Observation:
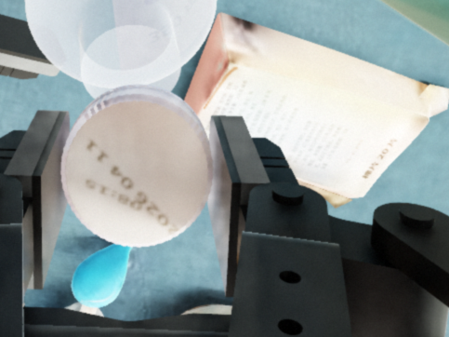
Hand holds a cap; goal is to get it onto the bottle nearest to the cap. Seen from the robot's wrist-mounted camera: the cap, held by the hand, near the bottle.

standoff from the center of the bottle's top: 19 mm

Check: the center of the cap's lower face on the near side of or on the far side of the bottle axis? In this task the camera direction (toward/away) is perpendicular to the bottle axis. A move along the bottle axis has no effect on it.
far side

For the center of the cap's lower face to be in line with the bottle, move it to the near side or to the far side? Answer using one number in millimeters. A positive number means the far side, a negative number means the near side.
-12
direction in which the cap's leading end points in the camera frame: [0.03, 0.01, 1.00]
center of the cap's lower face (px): (138, 155)
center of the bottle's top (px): (131, 69)

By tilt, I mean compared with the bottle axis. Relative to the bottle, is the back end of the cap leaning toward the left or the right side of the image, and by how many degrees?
Toward the left side, 1.9 degrees

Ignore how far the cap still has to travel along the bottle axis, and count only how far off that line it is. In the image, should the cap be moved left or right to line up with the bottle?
Right

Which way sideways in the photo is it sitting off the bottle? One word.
left
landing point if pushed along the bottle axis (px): (130, 108)
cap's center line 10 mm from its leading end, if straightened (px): (143, 184)
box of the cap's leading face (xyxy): [68, 84, 208, 225]
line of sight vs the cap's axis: 9.8 degrees
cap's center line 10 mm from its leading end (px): (137, 163)

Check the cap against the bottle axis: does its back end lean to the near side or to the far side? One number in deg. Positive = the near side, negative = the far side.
30.8
